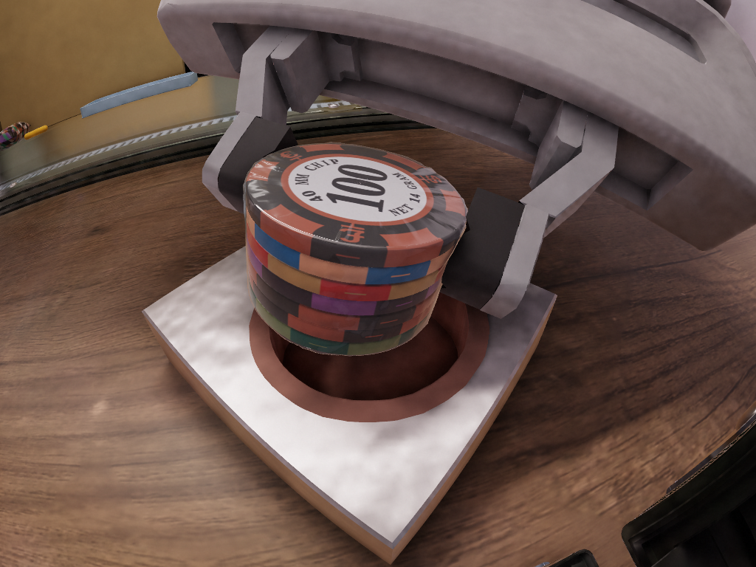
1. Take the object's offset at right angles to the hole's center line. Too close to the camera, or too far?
Too far.

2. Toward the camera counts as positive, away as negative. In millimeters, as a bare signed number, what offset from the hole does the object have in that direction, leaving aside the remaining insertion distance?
-5

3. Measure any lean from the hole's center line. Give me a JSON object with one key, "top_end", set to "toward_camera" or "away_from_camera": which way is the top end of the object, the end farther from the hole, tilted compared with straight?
{"top_end": "toward_camera"}

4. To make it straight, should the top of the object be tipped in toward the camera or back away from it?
It should be tipped 2 degrees back away from the camera.

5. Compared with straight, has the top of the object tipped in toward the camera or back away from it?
It has tipped 2 degrees in toward the camera.

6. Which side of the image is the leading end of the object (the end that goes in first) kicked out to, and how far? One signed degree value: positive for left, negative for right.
11°

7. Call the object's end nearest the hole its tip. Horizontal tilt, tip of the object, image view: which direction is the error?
Left

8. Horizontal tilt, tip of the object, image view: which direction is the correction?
Right

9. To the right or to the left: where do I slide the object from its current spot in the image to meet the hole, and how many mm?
To the right, 5 mm

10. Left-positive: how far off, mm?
5 mm

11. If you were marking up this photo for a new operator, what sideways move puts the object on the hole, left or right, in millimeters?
Right, 5 mm
